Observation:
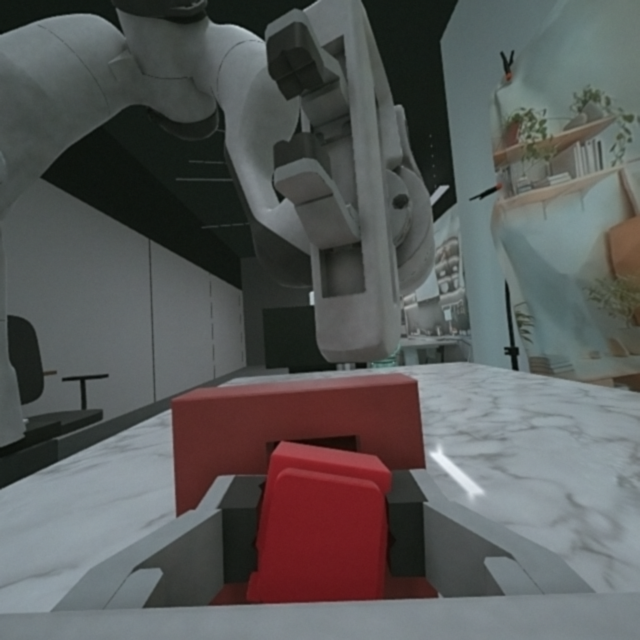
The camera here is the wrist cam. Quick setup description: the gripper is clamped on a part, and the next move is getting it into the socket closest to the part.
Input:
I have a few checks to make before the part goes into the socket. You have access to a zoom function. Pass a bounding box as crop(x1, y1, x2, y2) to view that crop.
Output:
crop(200, 390, 450, 640)
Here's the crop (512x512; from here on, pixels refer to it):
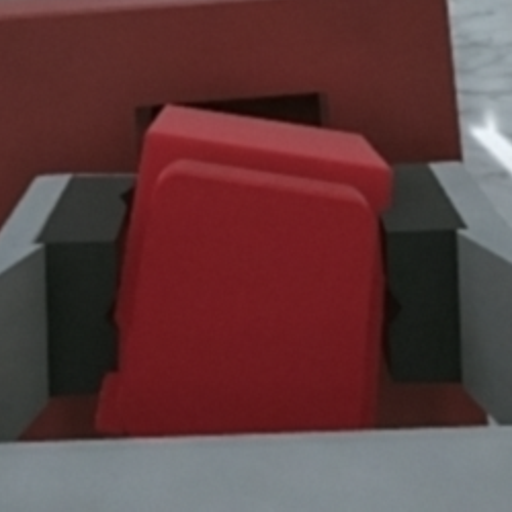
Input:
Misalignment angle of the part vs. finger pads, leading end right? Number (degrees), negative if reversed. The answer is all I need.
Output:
-1
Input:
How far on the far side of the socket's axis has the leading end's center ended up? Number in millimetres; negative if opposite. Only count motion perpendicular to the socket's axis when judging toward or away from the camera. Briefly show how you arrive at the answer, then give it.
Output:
Leading end at (249, 230), socket at (238, 199)
Gap along the axis ≈ 7.0 mm
Pushed straight in, it lands at (248, 205)
Its miss has a component of 6.0 px to the far side
Scale that way ≈ 6.26 px/mm
Offset = 6.0 / 6.26 = 1.0 mm
=> +1.0
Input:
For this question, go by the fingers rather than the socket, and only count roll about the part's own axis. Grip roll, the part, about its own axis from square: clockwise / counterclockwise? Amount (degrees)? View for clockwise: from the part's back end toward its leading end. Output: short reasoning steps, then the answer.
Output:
Across its leading end, its midline runs from (147, 214) to (352, 247)
Square in the fingers, that would run from (145, 234) to (352, 226)
So it's rolled about 10° clockwise
=> 10° clockwise
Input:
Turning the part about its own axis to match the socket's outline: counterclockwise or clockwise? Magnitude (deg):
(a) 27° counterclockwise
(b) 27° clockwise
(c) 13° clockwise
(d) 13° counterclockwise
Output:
d
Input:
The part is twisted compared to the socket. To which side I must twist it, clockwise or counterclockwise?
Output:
Counterclockwise
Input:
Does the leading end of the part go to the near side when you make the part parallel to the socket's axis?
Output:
yes
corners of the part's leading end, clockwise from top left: (165, 104), (361, 134), (342, 371), (127, 334)
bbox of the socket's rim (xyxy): [134, 91, 344, 309]
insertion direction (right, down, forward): [0.00, 0.06, 1.00]
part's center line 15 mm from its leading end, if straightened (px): (250, 302)
